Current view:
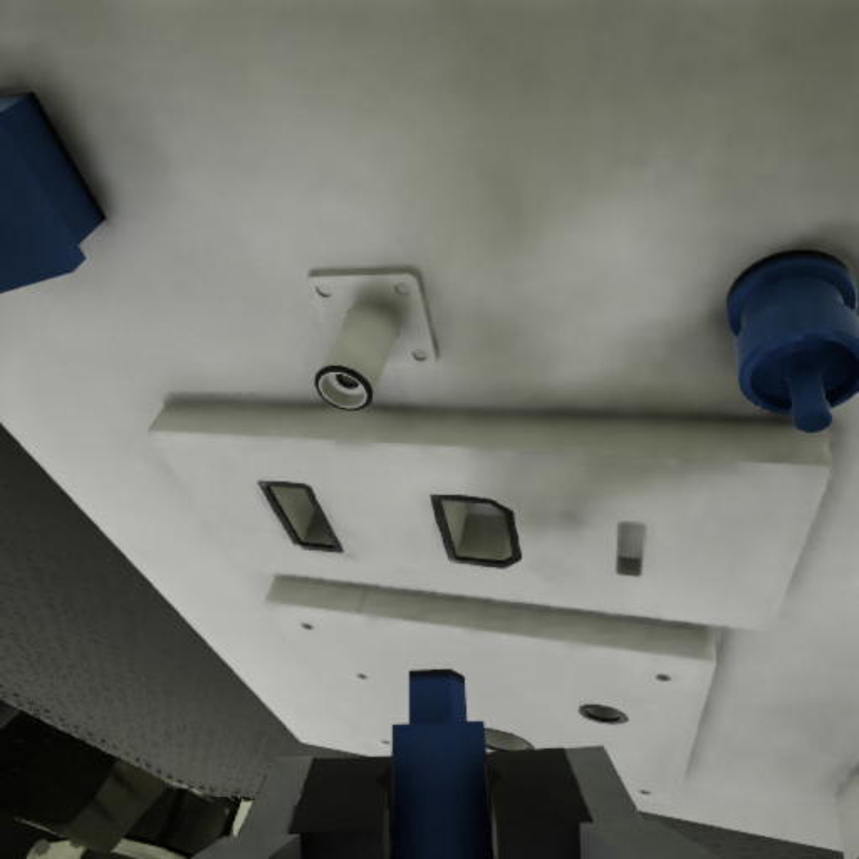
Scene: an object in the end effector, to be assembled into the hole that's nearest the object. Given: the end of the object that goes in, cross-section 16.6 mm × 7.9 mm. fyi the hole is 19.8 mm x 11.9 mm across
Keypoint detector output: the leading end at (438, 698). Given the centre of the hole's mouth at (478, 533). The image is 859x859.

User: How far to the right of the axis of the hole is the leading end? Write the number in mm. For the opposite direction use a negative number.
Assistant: -0.6
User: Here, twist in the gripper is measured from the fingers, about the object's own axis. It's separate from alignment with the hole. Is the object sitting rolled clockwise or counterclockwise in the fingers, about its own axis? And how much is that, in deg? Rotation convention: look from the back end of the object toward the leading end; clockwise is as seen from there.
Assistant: 0°
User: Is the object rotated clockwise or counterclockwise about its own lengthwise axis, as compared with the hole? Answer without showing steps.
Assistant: clockwise
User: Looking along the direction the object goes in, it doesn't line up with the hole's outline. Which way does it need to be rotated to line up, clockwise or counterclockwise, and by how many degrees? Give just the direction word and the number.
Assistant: counterclockwise 8
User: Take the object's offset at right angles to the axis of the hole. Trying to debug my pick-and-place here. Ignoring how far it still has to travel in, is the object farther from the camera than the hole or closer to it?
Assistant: Closer
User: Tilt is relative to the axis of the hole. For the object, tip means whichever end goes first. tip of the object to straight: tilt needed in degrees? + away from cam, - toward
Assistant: -10°
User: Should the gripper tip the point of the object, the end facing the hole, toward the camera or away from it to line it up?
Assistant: Toward the camera
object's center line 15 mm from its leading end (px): (441, 806)
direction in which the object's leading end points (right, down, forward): [-0.02, -0.64, 0.77]
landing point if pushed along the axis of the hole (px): (477, 520)
